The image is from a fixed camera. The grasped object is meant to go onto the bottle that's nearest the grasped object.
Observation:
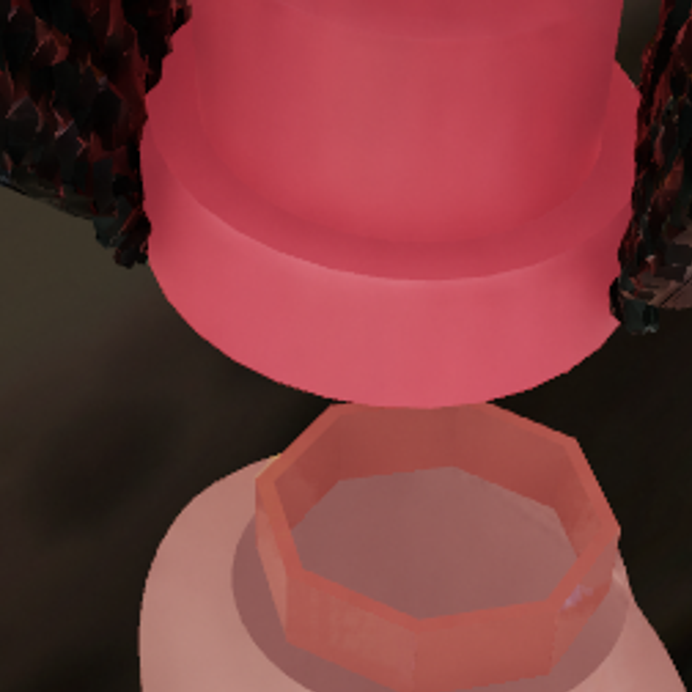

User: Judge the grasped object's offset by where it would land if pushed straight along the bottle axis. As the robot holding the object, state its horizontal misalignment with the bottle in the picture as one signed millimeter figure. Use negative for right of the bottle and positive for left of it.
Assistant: +4.5 mm
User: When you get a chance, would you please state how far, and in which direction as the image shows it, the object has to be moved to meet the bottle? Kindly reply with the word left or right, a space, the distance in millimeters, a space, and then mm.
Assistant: right 4.5 mm
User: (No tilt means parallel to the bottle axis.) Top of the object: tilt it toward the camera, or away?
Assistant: Away
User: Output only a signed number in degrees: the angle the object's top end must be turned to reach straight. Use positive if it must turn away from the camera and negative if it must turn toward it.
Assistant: 7
